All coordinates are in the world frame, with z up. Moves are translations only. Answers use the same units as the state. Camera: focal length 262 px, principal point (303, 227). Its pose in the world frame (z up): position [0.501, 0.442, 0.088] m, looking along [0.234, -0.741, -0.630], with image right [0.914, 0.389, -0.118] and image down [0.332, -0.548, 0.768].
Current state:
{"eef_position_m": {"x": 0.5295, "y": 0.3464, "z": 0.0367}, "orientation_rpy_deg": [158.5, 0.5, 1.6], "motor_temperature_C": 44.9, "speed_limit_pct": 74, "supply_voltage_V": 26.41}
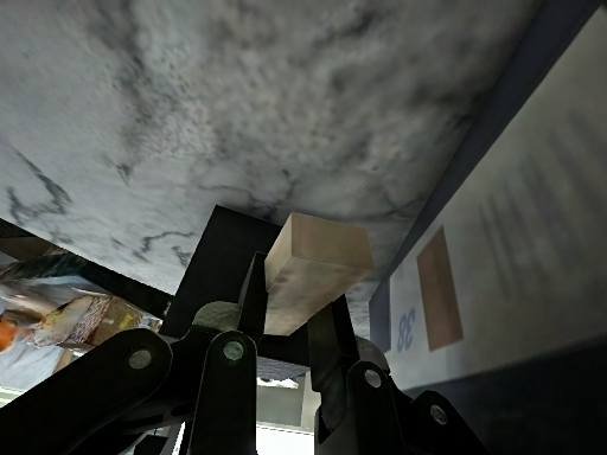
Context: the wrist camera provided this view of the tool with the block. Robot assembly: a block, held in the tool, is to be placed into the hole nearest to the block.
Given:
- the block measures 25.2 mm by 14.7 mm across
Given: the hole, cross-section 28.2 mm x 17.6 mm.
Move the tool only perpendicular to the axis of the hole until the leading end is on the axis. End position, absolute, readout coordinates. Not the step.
{"x": 0.5296, "y": 0.3464, "z": 0.0371}
